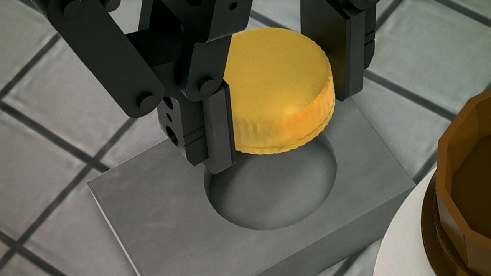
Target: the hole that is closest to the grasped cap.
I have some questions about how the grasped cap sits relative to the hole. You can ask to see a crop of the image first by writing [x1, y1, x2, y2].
[140, 6, 410, 276]
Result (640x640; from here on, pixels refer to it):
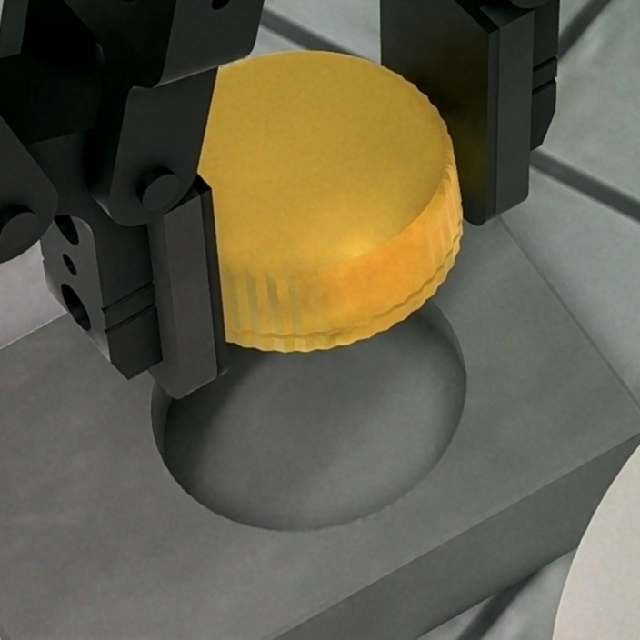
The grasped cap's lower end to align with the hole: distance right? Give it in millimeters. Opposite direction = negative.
-5
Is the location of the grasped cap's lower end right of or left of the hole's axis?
Right
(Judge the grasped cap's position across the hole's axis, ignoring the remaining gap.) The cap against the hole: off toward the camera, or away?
away
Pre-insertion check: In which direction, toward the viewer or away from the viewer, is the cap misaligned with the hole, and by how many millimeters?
Away from the viewer, 2 mm
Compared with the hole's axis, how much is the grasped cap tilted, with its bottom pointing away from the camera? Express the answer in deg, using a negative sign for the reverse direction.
-6
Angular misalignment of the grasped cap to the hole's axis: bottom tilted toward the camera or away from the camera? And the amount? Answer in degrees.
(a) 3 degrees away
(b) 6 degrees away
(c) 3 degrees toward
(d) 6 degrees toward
d
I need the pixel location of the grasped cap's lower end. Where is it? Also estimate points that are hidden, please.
[302, 232]
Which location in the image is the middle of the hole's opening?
[307, 392]
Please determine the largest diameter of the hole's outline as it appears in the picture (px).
320 px
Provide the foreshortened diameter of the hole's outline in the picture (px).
264 px
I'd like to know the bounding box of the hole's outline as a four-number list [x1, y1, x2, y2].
[151, 260, 466, 531]
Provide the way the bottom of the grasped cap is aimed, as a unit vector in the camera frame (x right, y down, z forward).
[0.09, 0.66, 0.74]
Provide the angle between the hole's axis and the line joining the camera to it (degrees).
34 degrees
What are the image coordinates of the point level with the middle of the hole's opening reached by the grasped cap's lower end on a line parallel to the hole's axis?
[342, 368]
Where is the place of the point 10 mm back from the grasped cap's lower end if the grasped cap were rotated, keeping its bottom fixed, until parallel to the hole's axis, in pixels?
[288, 185]
